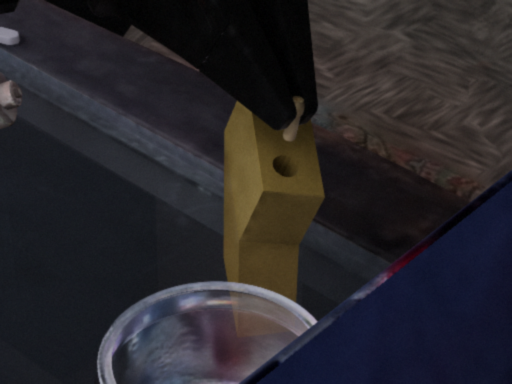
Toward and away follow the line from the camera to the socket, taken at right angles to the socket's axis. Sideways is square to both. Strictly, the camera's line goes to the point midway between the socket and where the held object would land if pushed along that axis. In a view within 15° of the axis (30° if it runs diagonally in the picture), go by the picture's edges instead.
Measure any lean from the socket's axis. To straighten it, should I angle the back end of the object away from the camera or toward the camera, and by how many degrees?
Toward the camera, 9 degrees

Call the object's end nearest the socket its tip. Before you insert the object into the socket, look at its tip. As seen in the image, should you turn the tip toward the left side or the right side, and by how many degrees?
The left side, 10 degrees

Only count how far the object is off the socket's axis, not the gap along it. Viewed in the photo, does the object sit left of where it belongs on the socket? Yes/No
Yes

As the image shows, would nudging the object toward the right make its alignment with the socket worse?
No

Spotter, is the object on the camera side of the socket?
Yes

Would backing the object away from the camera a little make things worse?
No
